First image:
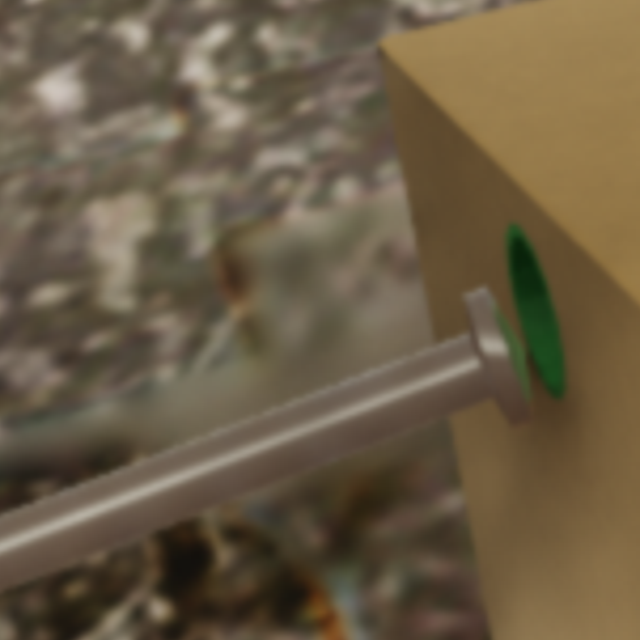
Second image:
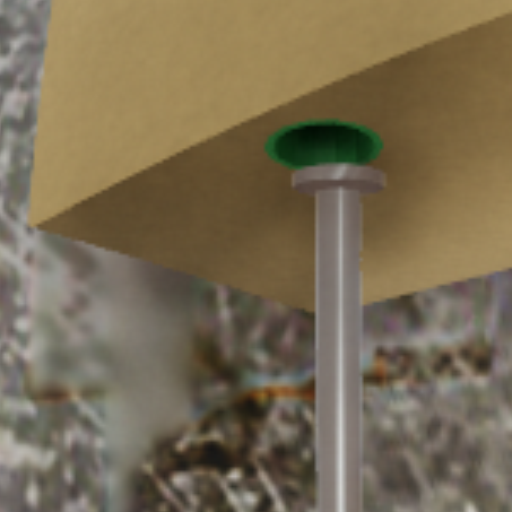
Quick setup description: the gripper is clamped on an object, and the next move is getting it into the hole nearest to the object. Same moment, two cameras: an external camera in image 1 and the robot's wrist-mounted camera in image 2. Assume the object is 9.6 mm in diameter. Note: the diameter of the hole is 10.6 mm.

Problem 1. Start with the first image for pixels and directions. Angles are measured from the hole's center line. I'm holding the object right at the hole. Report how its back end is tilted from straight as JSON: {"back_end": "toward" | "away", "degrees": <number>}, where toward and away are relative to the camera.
{"back_end": "away", "degrees": 12}
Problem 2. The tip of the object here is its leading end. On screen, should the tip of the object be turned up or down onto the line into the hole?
down
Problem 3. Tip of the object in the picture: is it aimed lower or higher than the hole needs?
higher
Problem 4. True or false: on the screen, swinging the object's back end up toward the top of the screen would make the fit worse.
False
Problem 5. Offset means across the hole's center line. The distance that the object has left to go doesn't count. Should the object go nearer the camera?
Yes
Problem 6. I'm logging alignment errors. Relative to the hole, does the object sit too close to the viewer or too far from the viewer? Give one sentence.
It sits too far from the viewer.
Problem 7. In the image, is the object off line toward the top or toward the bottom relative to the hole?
Toward the bottom
